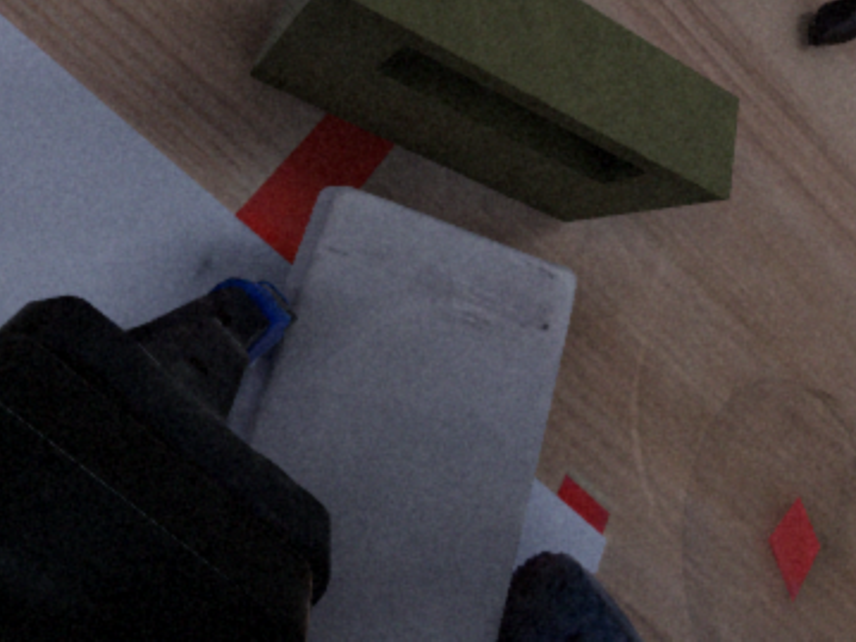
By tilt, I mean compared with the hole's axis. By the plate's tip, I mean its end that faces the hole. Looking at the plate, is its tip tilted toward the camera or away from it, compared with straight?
toward
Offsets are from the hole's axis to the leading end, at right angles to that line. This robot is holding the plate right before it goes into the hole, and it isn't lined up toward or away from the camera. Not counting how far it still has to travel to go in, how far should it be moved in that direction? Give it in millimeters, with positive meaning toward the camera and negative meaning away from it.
+7.4 mm
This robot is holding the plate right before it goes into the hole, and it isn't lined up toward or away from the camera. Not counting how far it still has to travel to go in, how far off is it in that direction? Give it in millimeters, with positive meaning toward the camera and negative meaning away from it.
-7.4 mm
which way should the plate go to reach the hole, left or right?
right
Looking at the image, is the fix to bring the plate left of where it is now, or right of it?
The fix is to bring it right.
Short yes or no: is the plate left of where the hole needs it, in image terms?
Yes
